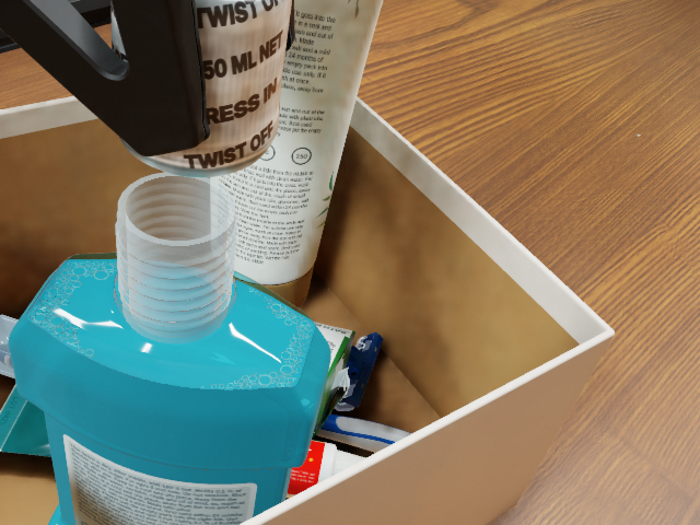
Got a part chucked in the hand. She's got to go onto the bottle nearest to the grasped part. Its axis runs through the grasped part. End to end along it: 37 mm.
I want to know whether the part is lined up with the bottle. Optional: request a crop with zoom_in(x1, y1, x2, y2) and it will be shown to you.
zoom_in(0, 0, 380, 380)
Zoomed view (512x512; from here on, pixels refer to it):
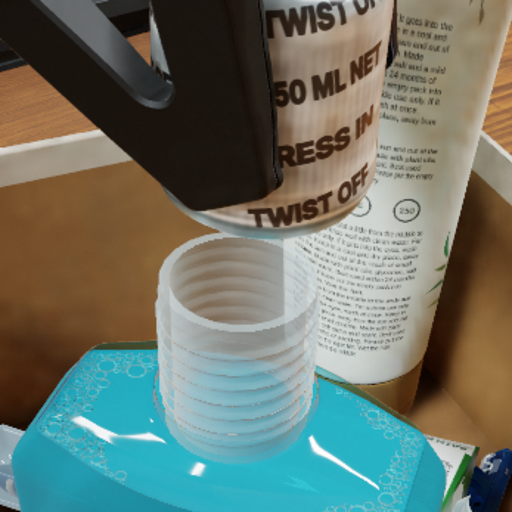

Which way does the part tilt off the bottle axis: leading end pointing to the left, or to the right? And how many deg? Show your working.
Leading end at [263, 179]
20 mm back along its center line: [270, 60]
If it were straight, that would be at [267, 59]
The difference has a component of 2.8 px to the right
At about 7.36 px/mm, that's 2.8 / 7.36 = 0.4 mm
Its top leans asin(0.4 / 20) = 1° that way, so its leading end points to the left
=> Left, 1°

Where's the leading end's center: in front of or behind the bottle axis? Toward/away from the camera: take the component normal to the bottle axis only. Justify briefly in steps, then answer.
Leading end at [263, 179], bottle at [239, 279]
Gap along the axis ≈ 11.3 mm
Pushed straight on, it lands at [261, 238]
Its miss has a component of 41.1 px away from the viewer
Scale that way ≈ 4.06 px/mm
Offset = 41.1 / 4.06 = 10.1 mm
=> Behind

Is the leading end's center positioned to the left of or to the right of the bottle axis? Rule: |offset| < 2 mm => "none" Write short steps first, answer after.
Leading end at [263, 179], bottle at [239, 279]
Gap along the axis ≈ 11.3 mm
Pushed straight on, it lands at [261, 238]
Its miss has a component of 21.1 px to the right
Scale that way ≈ 6.61 px/mm
Offset = 21.1 / 6.61 = 3.2 mm
=> Right

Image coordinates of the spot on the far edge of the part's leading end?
[264, 122]

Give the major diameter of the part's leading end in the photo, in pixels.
211 px

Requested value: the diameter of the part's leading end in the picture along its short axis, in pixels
121 px

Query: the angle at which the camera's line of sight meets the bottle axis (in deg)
50°

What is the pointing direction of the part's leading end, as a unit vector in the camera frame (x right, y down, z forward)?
[-0.18, 0.71, 0.68]

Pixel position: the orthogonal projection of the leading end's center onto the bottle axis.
[240, 218]
